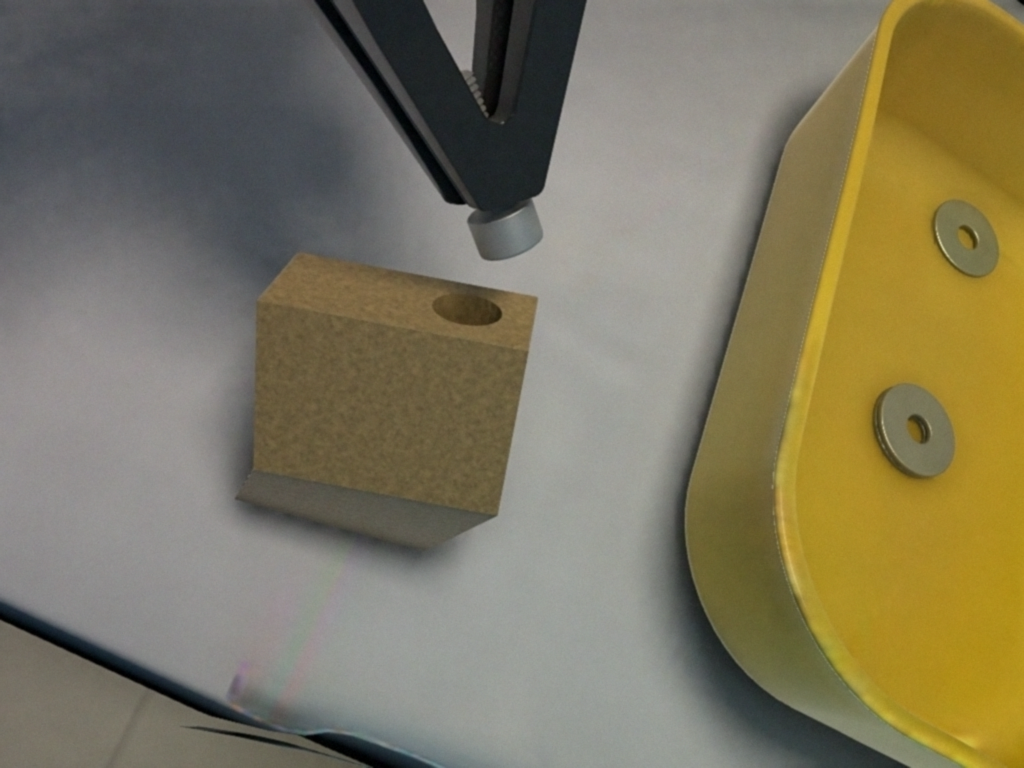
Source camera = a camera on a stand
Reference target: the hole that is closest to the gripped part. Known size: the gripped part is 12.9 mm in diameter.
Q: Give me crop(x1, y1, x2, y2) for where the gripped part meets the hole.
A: crop(340, 150, 580, 390)
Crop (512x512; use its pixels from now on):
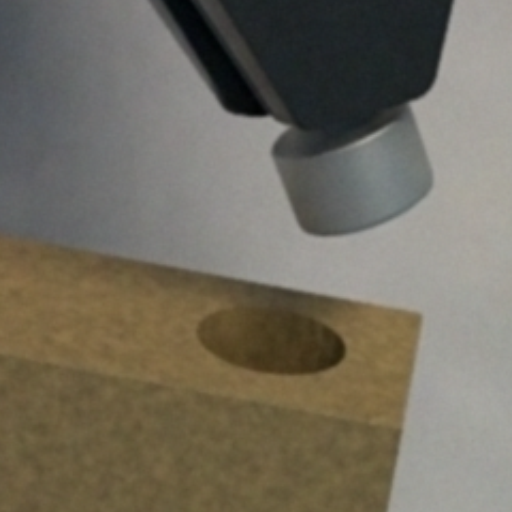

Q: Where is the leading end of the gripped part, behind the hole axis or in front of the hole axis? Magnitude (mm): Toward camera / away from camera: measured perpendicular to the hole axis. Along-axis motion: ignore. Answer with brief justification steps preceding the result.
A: Leading end at (368, 205), hole at (271, 339)
Gap along the axis ≈ 13.3 mm
Pushed straight in, it lands at (345, 339)
Its miss has a component of 12.6 px away from the viewer
Scale that way ≈ 4.63 px/mm
Offset = 12.6 / 4.63 = 2.7 mm
Final answer: 2.7 mm behind

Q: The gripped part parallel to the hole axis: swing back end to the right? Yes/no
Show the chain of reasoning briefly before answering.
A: Leading end at (368, 205)
10 mm back along its center line: (330, 103)
If it were straight, that would be at (386, 99)
The difference has a component of 54.1 px to the left
At about 11.49 px/mm, that's 54.1 / 11.49 = 4.7 mm
Its back end leans asin(4.7 / 10) = 28° that way, so its leading end points to the right
Final answer: yes

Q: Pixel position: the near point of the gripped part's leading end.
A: (365, 233)

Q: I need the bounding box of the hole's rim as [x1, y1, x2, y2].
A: [195, 306, 346, 375]

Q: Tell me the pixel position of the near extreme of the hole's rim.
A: (265, 373)

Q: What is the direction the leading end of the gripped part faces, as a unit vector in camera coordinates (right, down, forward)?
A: [0.33, 0.82, 0.46]

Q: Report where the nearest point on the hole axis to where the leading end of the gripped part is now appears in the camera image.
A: (291, 204)

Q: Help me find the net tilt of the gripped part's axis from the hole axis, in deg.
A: 28
